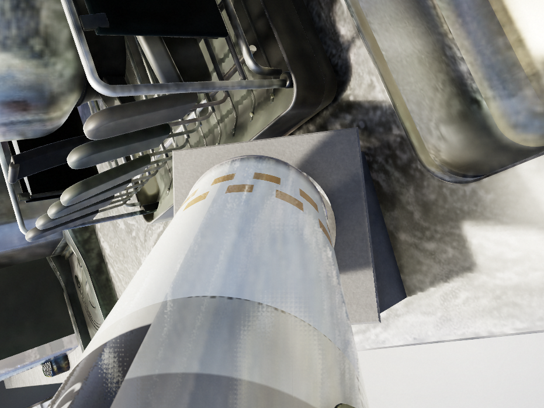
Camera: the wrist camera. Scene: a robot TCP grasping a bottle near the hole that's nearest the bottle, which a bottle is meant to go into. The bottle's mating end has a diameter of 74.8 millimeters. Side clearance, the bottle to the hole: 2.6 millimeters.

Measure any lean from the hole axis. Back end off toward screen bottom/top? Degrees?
Toward screen bottom, 30°
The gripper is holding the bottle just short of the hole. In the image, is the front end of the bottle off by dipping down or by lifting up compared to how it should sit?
up
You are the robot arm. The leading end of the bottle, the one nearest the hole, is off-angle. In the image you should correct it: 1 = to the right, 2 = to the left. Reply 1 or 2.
1
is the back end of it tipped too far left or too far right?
right
